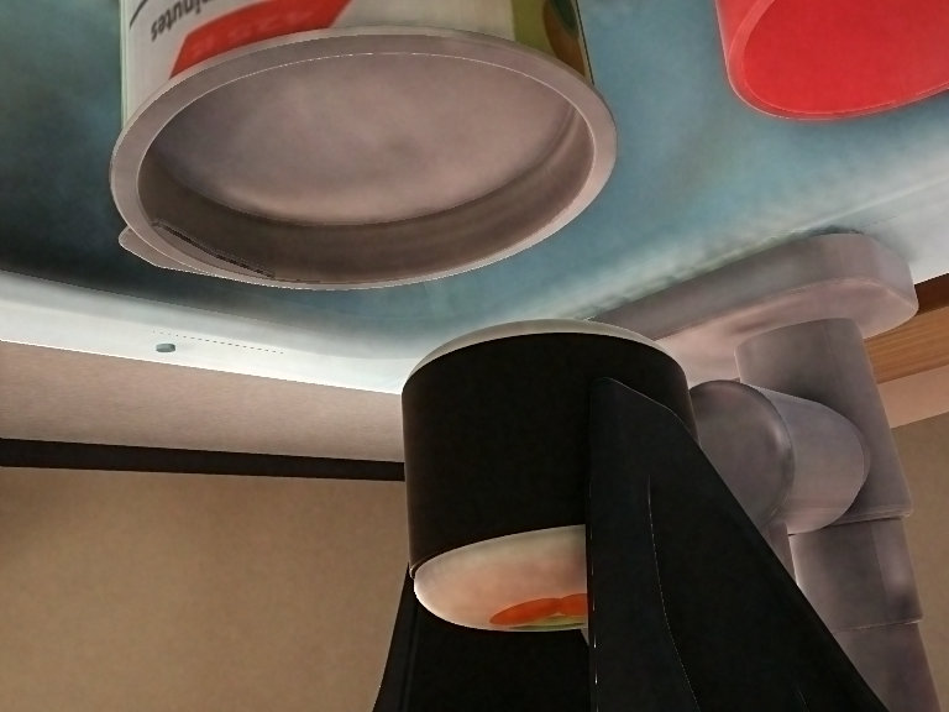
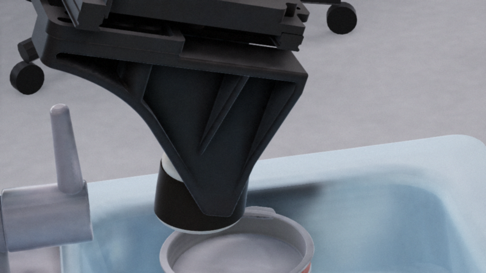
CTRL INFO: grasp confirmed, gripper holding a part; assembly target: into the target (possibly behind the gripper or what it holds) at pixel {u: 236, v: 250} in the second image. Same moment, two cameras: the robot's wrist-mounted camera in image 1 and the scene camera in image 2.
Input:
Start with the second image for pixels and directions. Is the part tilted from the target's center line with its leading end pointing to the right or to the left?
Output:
left
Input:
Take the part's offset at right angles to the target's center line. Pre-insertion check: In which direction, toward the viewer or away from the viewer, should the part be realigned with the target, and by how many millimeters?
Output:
Away from the viewer, 13.0 mm
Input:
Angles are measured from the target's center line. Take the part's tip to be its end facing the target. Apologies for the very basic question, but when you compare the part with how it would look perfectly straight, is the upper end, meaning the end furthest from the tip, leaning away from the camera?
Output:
No
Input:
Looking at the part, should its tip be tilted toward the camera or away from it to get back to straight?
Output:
toward
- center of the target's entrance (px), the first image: [374, 193]
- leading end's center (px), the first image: [542, 363]
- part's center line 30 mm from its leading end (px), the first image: [574, 590]
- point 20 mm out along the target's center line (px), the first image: [390, 331]
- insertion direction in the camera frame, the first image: [-0.14, -0.95, 0.29]
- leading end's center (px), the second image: [198, 217]
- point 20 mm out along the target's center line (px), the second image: [233, 210]
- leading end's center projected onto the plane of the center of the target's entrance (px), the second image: [203, 269]
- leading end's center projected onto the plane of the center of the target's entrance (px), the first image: [513, 190]
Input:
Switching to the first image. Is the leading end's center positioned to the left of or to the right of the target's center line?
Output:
right
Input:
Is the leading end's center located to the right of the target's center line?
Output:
yes
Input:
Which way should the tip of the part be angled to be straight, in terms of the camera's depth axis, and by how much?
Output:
Toward the camera, 11°
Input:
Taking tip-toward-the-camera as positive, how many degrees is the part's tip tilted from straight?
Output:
-11 degrees
